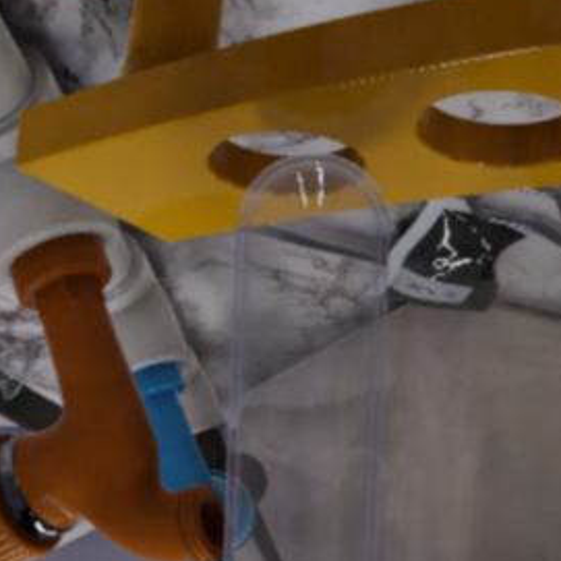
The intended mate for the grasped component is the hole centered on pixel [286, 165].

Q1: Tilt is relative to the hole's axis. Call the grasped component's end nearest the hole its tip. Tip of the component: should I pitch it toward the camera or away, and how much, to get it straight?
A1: Away, 9°

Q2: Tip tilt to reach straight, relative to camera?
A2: 9° away from the camera.

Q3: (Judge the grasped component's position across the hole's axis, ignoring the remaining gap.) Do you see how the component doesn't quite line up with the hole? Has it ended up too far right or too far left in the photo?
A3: It's ended up too far right.

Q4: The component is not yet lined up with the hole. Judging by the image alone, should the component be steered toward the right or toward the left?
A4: Toward the left

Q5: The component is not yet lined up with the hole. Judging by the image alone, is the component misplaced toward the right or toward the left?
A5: Toward the right

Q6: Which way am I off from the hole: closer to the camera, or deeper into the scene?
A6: Closer to the camera.
